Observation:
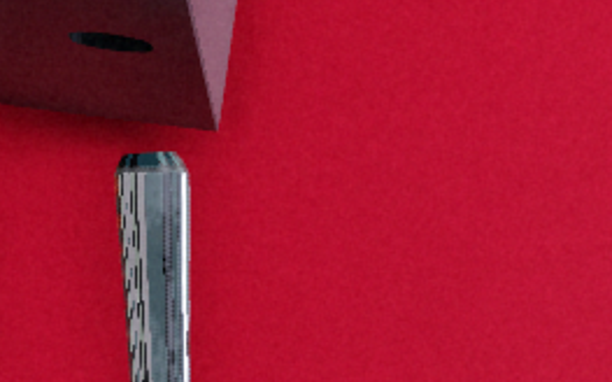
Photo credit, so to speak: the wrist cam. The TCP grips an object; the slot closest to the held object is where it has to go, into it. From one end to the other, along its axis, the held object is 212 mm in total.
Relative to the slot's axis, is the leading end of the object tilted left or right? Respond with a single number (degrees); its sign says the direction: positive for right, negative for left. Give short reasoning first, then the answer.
Leading end at [150, 154]
20 mm back along its center line: [155, 308]
If it were straight, that would be at [133, 307]
The difference has a component of 22.6 px right
At about 6.7 px/mm, that's 22.6 / 6.7 = 3.4 mm
Its back end leans asin(3.4 / 20) = 10° that way, so its leading end points left
So: -10
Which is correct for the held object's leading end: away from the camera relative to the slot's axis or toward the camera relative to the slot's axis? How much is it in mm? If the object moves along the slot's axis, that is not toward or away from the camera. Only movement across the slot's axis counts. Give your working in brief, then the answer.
Leading end at [150, 154], slot at [110, 42]
Gap along the axis ≈ 12.5 mm
Pushed straight in, it lands at [162, 46]
Its miss has a component of 7.1 px toward the camera
Scale that way ≈ 3.07 px/mm
Offset = 7.1 / 3.07 = 2.3 mm
So: 2.3 mm toward
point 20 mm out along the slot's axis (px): [95, 208]
